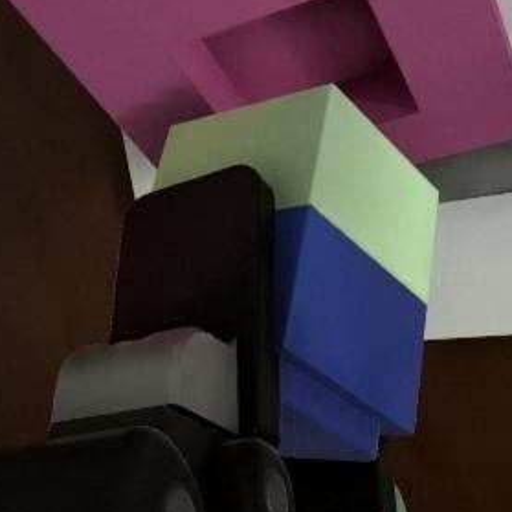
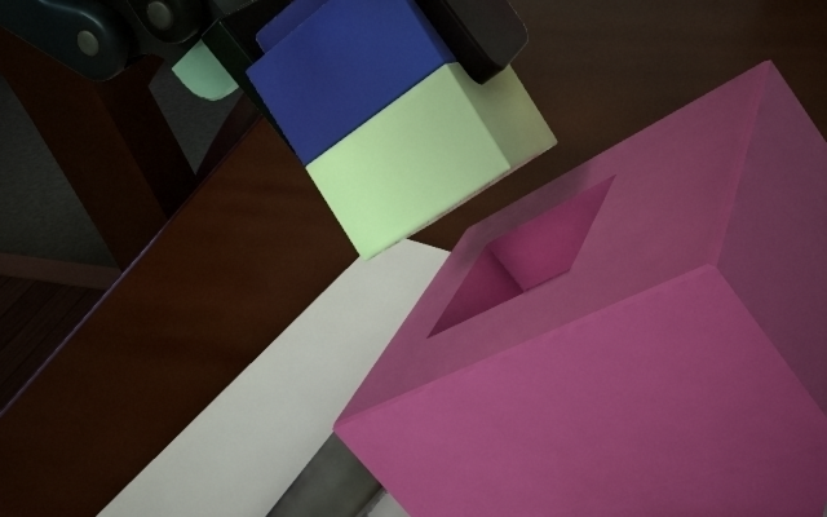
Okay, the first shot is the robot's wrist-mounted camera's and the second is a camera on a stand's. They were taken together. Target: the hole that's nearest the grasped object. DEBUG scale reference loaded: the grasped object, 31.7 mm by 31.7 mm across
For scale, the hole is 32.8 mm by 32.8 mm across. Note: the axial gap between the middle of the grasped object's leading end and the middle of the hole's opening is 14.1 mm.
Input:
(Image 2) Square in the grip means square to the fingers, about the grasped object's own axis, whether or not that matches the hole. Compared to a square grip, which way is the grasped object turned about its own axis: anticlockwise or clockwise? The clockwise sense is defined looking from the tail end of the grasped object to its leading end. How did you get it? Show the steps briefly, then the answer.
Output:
Across its leading end, its midline runs from (399, 242) to (537, 154)
Square in the fingers, that would run from (405, 238) to (532, 157)
So it's rolled about 9° anticlockwise
So: anticlockwise

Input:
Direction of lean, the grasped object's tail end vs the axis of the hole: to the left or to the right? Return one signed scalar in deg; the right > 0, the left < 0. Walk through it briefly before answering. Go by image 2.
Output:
Leading end at (465, 200)
30 mm back along its center line: (377, 59)
If it were straight, that would be at (360, 67)
The difference has a component of 19.0 px to the right
At about 5.67 px/mm, that's 19.0 / 5.67 = 3.4 mm
Its tail end leans asin(3.4 / 30) = 7° that way, so its leading end points to the left
So: +7

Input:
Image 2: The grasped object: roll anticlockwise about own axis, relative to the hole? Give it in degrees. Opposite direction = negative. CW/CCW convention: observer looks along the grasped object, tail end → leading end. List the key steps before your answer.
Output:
Across its leading end, its midline runs from (399, 242) to (537, 154)
Matched to the hole, that would run from (408, 237) to (530, 158)
So it's rolled about 12° anticlockwise
So: +12

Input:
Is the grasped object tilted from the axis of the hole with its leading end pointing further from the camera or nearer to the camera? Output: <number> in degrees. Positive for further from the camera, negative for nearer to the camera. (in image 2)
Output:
-13

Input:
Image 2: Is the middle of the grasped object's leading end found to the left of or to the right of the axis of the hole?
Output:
left

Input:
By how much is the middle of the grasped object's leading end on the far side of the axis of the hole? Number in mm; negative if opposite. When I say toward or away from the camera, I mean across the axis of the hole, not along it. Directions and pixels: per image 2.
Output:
+2.4
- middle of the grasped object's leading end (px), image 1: (303, 157)
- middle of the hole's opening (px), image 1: (298, 81)
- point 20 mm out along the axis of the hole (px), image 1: (304, 176)
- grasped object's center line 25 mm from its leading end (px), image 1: (275, 301)
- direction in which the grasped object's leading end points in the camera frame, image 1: [0.23, -0.83, 0.51]
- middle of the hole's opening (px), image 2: (522, 255)
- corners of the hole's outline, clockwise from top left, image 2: (486, 243), (616, 173), (569, 271), (425, 339)
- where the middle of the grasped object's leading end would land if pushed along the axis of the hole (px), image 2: (512, 258)
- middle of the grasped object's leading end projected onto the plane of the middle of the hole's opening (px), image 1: (299, 93)

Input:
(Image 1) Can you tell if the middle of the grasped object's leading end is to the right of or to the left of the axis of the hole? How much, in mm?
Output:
right, 0.1 mm
